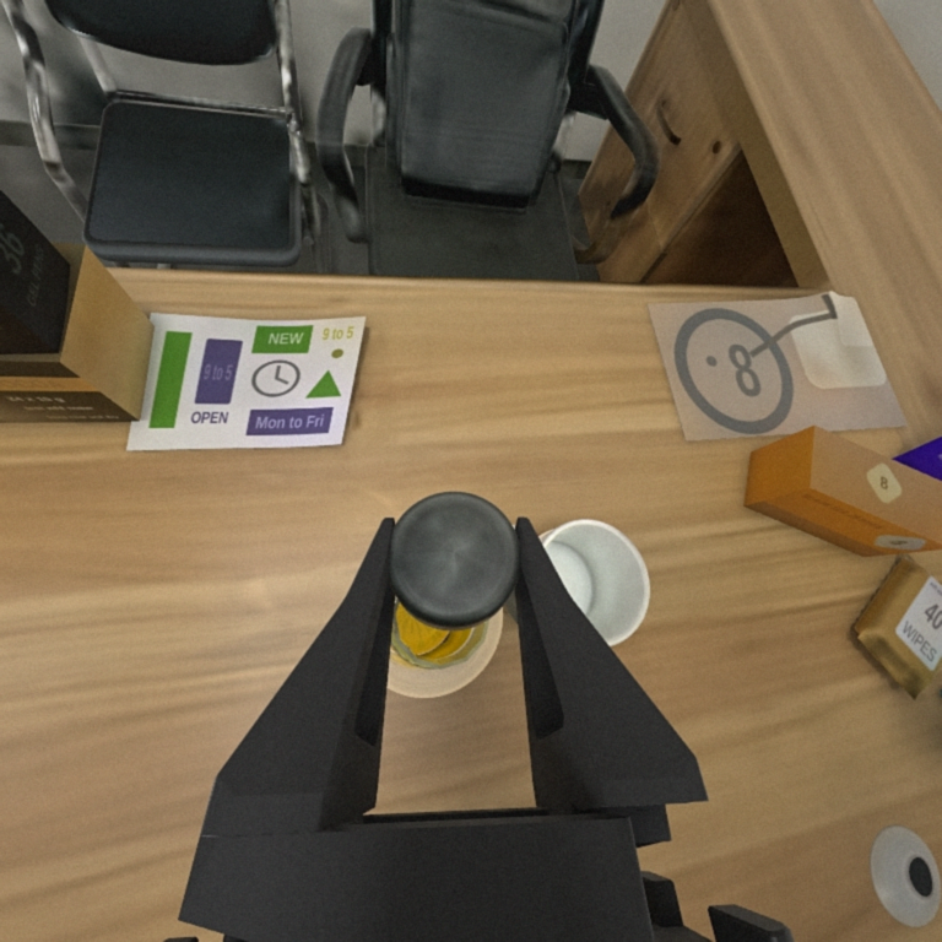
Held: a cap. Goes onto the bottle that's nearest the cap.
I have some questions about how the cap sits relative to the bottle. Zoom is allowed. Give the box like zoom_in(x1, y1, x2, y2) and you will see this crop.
zoom_in(270, 420, 570, 720)
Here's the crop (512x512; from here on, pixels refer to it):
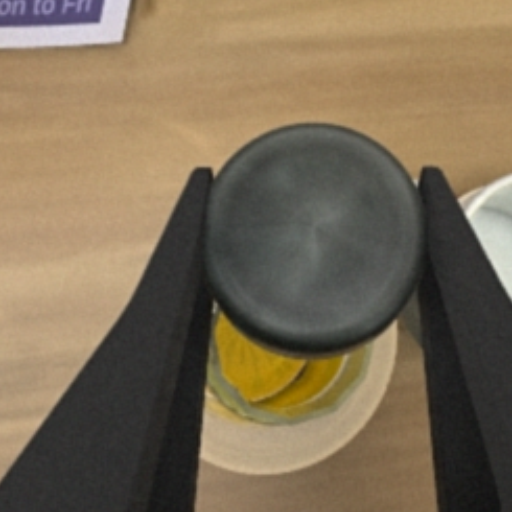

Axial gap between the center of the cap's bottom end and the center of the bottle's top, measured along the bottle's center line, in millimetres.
Unclear from nearly end-on: about 11 to 29 mm. A look from the side would settle it.

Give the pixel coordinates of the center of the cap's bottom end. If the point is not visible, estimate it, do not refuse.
(312, 247)

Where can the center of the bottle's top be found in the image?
(293, 333)

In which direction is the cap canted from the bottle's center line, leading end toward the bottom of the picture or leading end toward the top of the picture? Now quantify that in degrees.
7° down

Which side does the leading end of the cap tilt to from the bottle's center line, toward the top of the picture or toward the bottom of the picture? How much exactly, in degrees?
7° down

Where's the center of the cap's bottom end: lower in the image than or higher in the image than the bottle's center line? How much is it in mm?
16.3 mm higher

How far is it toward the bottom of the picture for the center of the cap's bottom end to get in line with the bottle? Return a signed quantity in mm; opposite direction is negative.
16.3

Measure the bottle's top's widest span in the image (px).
178

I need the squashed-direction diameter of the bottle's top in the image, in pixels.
165

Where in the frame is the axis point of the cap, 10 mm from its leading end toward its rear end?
(313, 236)

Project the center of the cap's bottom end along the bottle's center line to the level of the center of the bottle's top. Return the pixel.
(301, 254)

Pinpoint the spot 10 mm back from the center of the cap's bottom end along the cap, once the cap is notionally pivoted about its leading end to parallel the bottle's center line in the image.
(320, 242)
